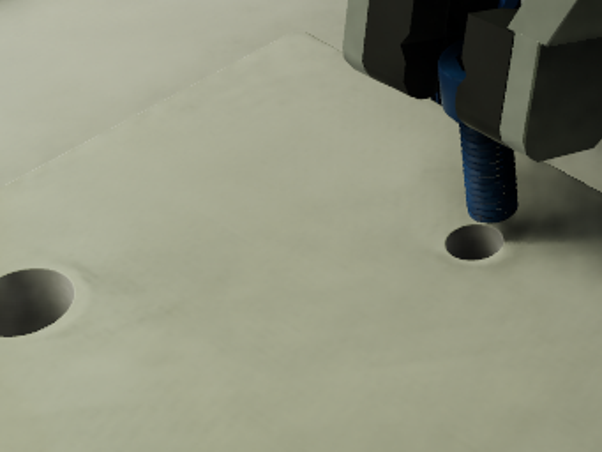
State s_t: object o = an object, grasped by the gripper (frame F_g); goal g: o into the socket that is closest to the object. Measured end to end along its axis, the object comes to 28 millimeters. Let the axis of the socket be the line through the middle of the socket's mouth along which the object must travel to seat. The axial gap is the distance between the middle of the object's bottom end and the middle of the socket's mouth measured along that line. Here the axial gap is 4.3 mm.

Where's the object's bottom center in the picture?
(492, 207)
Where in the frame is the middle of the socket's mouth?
(474, 241)
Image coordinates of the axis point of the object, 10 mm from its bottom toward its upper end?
(488, 156)
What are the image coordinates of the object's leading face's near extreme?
(494, 223)
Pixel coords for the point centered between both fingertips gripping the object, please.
(467, 115)
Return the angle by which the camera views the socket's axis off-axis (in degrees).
52
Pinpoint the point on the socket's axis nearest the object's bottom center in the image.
(472, 220)
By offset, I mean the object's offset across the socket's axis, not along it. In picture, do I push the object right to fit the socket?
No
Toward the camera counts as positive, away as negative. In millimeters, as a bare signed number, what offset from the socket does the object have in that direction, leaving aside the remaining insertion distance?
-2.6
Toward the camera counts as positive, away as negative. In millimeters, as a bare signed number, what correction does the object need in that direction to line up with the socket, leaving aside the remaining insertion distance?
2.6
